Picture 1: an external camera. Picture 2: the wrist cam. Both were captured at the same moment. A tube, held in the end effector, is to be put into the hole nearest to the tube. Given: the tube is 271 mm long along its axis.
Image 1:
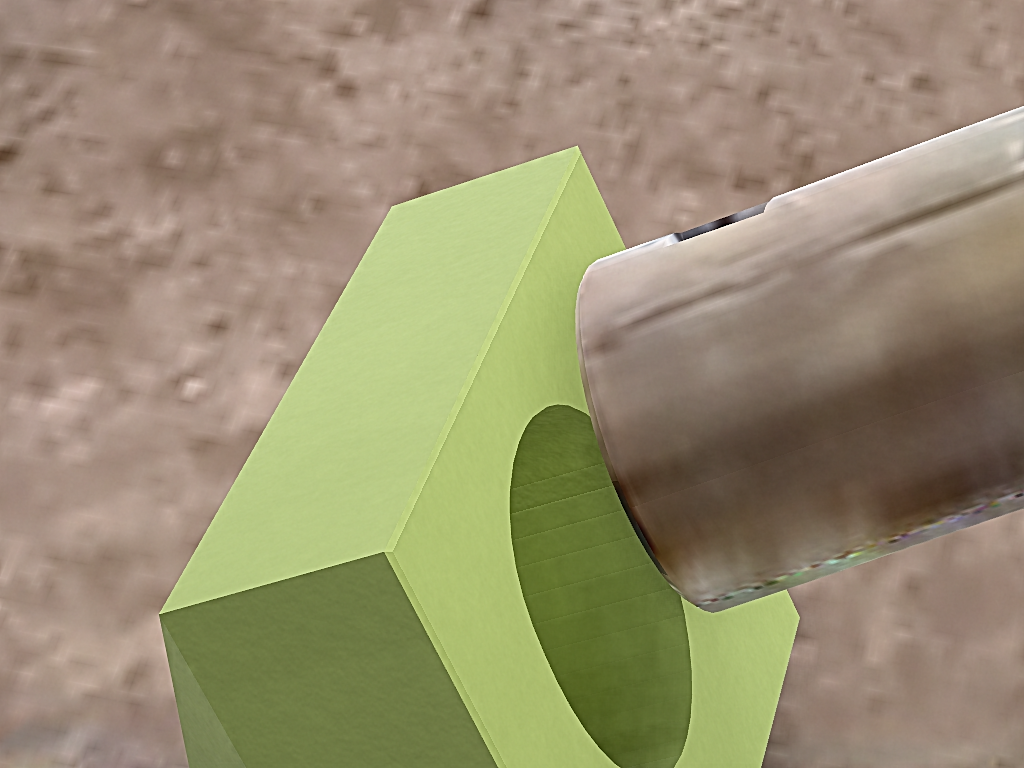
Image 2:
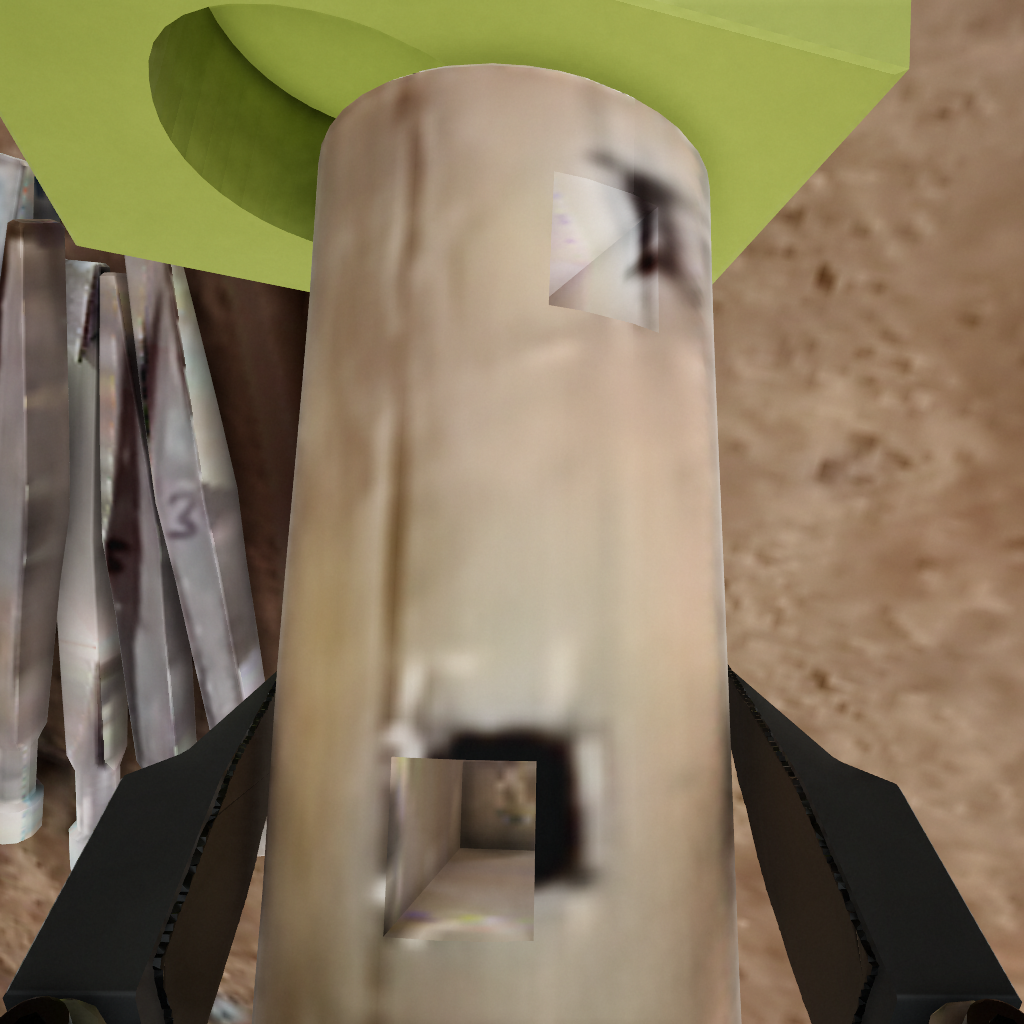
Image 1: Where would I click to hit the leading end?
(648, 441)
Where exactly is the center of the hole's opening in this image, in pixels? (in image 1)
(605, 593)
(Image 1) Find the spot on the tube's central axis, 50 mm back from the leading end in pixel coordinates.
(922, 348)
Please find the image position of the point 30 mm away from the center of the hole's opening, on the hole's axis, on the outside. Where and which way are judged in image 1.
(771, 549)
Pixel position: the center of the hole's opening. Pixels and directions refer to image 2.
(339, 156)
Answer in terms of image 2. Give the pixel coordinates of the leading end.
(507, 193)
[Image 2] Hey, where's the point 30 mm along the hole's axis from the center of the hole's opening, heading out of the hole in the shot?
(309, 315)
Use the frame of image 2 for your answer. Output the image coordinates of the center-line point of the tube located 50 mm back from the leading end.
(500, 486)
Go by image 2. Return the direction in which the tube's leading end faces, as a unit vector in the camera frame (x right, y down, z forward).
[0.02, -0.98, 0.21]
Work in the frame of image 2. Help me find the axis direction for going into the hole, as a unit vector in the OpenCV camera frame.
[0.12, -0.97, 0.22]
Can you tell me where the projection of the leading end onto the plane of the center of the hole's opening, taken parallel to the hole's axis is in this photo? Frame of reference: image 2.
(512, 157)
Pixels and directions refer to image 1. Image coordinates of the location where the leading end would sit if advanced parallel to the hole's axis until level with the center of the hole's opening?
(613, 451)
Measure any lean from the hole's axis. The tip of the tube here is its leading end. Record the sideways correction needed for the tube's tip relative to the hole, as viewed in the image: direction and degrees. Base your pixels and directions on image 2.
Right, 6.0°
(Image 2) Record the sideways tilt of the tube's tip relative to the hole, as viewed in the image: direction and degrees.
Left, 6.0°
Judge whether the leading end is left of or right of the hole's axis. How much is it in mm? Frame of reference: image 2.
Right, 28.6 mm
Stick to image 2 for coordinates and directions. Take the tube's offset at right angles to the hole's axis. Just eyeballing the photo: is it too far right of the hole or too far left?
It's too far right.
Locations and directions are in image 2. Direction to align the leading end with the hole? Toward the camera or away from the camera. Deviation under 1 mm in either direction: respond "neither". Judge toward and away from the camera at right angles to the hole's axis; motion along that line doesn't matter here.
Away
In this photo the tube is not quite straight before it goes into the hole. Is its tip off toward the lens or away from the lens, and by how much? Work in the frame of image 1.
Toward the lens, 5.2°
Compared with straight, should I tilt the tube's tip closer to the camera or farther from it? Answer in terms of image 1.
Farther from the camera.
